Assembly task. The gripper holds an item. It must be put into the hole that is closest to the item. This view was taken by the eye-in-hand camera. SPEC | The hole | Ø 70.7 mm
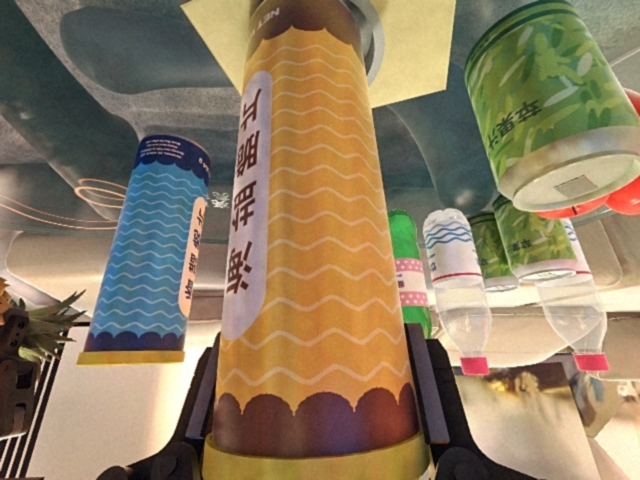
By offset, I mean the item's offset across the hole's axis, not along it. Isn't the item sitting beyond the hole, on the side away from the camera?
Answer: No

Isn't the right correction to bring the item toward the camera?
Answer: No

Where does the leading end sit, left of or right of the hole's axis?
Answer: Left

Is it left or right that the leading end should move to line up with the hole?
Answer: Right

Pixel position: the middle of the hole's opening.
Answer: (317, 58)

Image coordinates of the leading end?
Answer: (304, 52)

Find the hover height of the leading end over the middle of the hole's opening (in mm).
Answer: 2 mm

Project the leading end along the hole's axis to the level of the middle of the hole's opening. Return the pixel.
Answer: (304, 50)

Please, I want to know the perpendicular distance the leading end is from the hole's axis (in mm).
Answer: 9 mm
